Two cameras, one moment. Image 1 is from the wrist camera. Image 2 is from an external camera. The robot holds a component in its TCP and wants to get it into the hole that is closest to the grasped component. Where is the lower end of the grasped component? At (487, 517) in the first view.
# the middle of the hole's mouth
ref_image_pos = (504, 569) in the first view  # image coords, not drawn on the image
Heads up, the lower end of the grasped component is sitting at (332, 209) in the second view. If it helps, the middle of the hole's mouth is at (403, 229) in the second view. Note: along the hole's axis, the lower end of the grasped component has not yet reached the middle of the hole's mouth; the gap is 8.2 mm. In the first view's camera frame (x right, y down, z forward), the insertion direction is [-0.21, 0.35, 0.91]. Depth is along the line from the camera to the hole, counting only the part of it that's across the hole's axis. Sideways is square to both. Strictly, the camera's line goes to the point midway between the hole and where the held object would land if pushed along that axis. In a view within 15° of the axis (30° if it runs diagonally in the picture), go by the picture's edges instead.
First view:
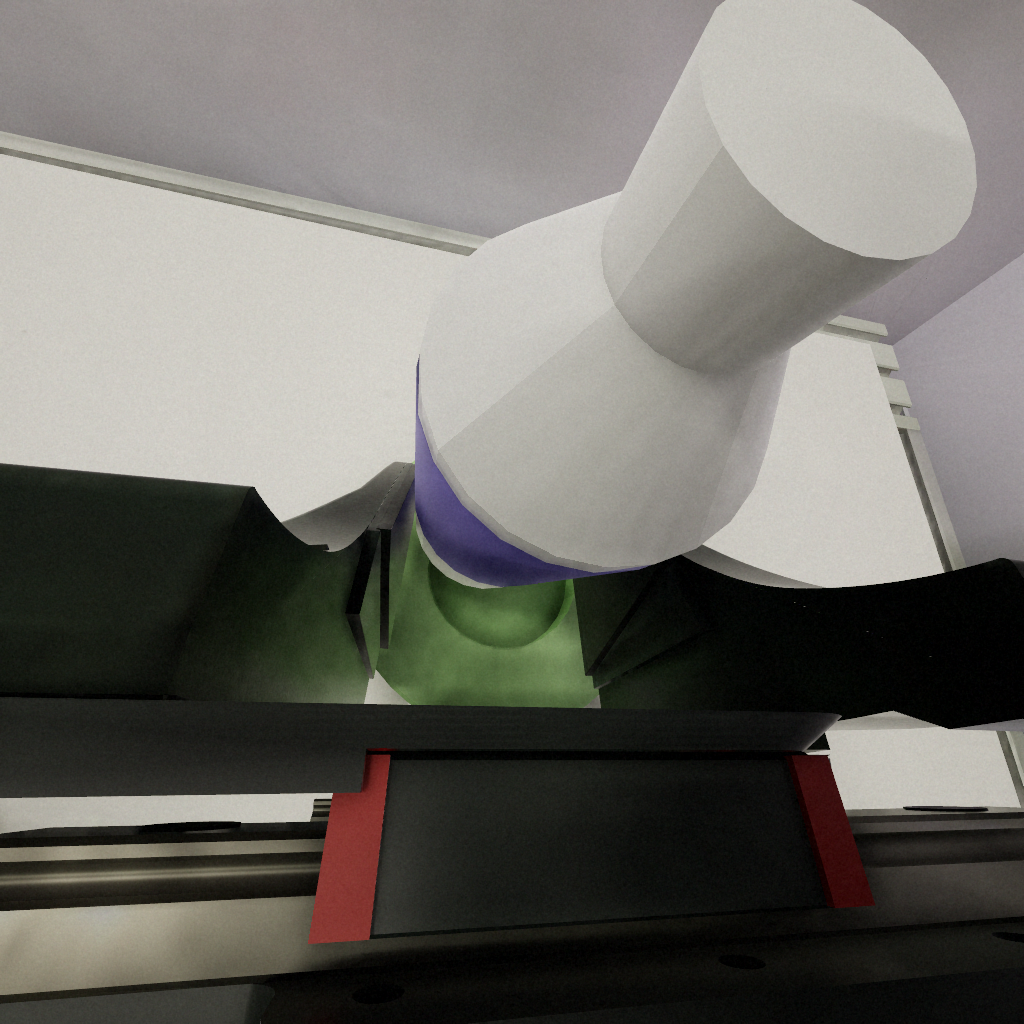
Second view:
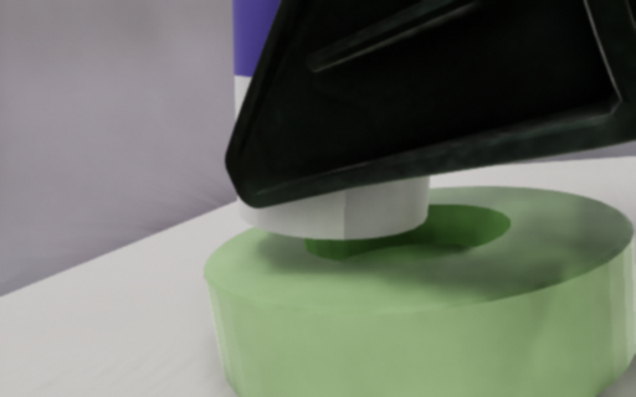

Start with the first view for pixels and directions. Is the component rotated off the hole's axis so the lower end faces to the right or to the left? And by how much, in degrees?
left, 5 degrees

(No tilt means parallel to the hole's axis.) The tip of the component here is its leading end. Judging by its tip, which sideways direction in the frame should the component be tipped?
Right

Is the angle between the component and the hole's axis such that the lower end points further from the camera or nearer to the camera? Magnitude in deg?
further, 9 degrees

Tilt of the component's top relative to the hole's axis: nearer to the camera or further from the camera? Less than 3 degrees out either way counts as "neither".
nearer

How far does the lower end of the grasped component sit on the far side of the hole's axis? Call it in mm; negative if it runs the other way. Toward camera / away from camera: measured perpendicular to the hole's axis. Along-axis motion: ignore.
10

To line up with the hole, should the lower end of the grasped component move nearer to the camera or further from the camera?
nearer
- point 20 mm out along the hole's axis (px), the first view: (516, 554)
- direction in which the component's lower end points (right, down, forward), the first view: [-0.21, 0.19, 0.96]
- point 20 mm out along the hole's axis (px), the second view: (394, 155)
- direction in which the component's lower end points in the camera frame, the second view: [-0.01, 0.97, 0.25]
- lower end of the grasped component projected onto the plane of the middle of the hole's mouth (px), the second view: (336, 238)
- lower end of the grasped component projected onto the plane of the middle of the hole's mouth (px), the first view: (483, 525)

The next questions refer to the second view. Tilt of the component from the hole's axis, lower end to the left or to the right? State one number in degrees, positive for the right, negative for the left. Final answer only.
-9

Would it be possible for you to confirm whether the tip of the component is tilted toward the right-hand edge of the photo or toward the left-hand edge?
It is tilted toward the left-hand edge.
